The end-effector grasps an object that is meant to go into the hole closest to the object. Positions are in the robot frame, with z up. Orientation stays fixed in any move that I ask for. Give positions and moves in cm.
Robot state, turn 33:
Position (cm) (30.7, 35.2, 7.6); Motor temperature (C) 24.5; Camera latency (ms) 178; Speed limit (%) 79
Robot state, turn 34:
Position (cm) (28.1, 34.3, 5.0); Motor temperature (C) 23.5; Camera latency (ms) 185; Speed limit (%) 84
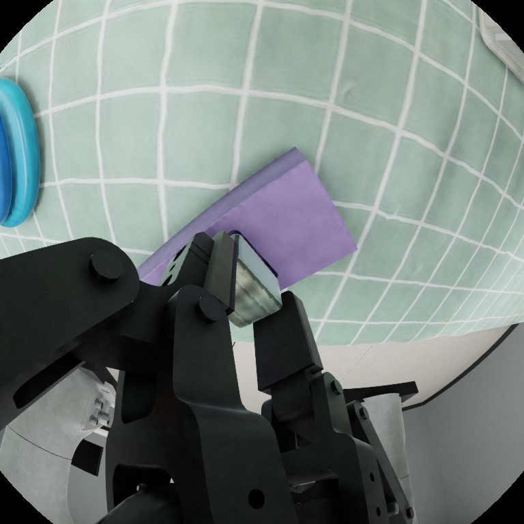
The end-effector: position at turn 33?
(30.7, 35.2, 7.6)
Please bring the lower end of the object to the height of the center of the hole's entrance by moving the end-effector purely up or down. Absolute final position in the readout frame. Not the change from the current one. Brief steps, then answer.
Now at (28.1, 34.3, 5.0)
Move by (0.0, 0.0, -0.4)
x: 28.1 + 0.0 = 28.1
y: 34.3 + 0.0 = 34.3
z: 5.0 - 0.4 = 4.6
=> (28.1, 34.3, 4.6)
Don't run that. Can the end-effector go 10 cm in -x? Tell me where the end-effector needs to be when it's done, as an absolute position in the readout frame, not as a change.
(18.1, 34.3, 5.0)
